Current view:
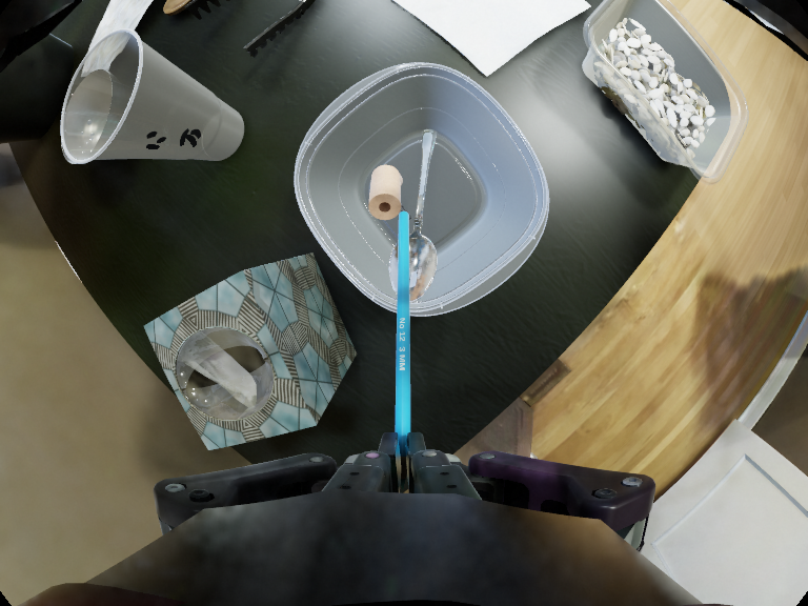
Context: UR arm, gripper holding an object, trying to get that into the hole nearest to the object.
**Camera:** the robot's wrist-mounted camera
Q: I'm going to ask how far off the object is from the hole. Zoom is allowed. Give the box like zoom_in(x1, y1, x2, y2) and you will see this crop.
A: zoom_in(340, 170, 450, 280)
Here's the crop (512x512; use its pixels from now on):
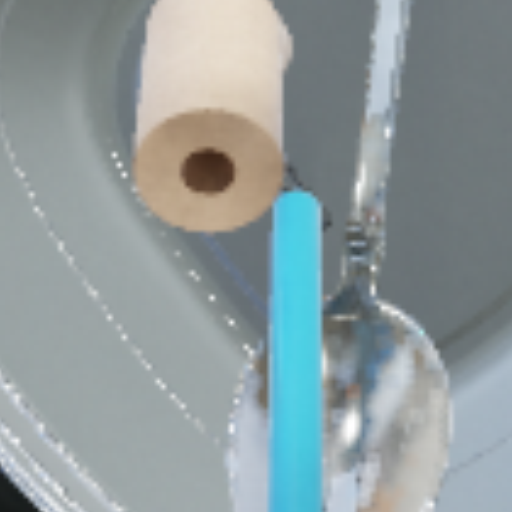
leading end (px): (296, 206)
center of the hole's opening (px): (208, 172)
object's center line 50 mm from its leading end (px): (295, 456)
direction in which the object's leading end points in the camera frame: [0.00, -0.82, 0.57]
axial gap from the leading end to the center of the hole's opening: 8 mm
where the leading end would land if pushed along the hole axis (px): (295, 176)
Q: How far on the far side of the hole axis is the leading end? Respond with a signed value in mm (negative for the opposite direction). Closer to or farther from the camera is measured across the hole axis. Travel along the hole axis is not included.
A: +1
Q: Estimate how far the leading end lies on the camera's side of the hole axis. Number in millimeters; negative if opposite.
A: -1
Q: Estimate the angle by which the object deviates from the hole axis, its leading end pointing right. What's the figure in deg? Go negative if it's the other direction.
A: +1
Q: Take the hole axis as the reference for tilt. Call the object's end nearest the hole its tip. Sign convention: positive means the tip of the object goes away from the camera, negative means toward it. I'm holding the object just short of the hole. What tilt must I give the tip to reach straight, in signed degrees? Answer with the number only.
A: 5
